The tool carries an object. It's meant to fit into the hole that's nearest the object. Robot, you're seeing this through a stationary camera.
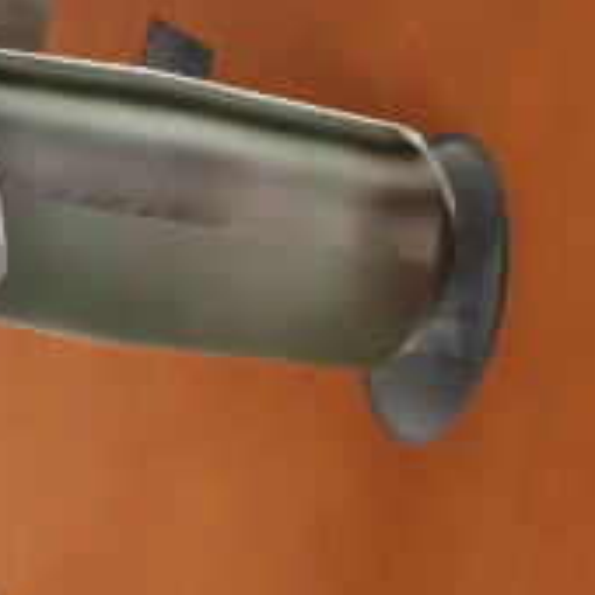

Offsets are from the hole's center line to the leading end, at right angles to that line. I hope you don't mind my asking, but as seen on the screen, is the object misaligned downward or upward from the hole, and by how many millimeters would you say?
Upward, 2.4 mm

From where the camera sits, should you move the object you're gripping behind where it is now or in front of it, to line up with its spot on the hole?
Behind

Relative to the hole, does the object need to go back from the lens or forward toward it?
Back from the lens, 1.9 mm.
